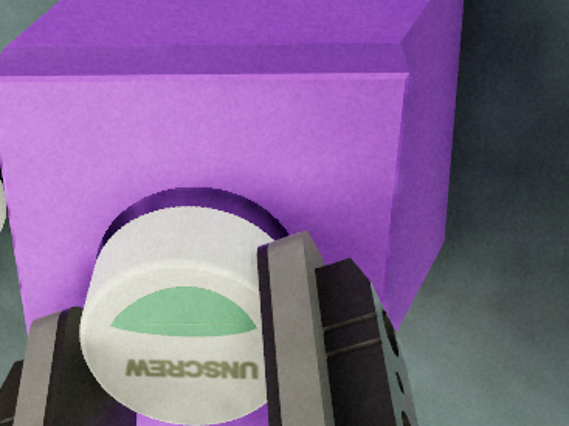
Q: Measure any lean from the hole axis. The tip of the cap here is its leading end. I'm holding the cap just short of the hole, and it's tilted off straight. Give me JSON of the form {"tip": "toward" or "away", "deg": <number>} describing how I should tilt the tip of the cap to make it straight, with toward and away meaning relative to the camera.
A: {"tip": "away", "deg": 2}
